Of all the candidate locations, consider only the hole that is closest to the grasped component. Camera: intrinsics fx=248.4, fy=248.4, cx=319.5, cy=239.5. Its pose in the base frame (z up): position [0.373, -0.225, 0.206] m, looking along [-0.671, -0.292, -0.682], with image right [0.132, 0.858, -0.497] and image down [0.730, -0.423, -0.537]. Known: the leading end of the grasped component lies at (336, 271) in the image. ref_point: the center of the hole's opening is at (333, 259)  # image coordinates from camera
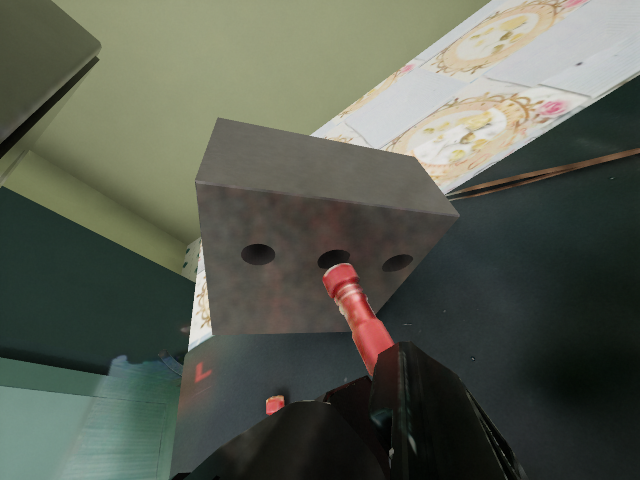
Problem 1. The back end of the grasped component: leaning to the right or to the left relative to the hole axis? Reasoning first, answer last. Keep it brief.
Leading end at (336, 271)
30 mm back along its center line: (366, 329)
If it were straight, that would be at (349, 334)
The difference has a component of 17.5 px to the right
At about 2.55 px/mm, that's 17.5 / 2.55 = 6.9 mm
Its back end leans asin(6.9 / 30) = 13° that way, so its leading end points to the left
Final answer: right

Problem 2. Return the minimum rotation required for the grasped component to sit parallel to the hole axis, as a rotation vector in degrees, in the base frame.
[0, -6, -12]

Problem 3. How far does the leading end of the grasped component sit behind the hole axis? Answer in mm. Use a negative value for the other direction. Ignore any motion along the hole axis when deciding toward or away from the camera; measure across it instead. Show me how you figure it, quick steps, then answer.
Leading end at (336, 271), hole at (333, 259)
Gap along the axis ≈ 7.5 mm
Pushed straight in, it lands at (333, 259)
Its miss has a component of 0.3 px toward the viewer
Scale that way ≈ 1.23 px/mm
Offset = 0.3 / 1.23 = 0.2 mm
Final answer: -0.2

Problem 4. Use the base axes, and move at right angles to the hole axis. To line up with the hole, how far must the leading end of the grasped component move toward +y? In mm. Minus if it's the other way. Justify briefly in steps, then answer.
Move to the right ≈ 0.0 mm, along [0.00, 0.94, -0.35]
Move away from the viewer ≈ 0.2 mm, along [0.00, -0.35, -0.94]
y: 0.0 × 0.94 + 0.2 × -0.35 = -0.1 mm
Final answer: -0.1

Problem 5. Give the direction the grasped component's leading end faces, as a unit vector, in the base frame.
[-0.97, -0.21, 0.10]
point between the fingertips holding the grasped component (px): (390, 368)
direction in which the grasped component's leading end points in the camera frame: [-0.36, -0.67, 0.65]
